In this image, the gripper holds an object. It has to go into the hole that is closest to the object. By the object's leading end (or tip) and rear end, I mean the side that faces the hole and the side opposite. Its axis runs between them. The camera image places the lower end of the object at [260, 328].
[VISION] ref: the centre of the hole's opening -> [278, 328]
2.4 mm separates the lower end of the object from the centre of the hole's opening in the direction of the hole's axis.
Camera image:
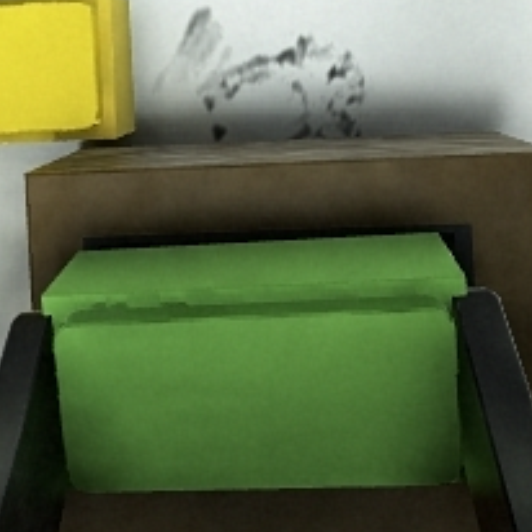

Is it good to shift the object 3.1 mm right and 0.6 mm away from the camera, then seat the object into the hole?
Not yet. Swing the object's rear end 5° towards the camera, pivoting on its leading end. Then make that move, and guide it straight in.

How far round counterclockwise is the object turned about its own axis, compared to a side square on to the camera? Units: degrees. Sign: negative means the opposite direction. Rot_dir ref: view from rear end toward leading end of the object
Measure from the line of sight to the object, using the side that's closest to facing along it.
9
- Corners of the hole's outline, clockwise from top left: [99, 244], [454, 232], [464, 414], [108, 420]
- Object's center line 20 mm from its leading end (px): [255, 390]
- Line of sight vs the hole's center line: 21°
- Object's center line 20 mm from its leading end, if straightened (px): [256, 378]
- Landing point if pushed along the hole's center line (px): [261, 323]
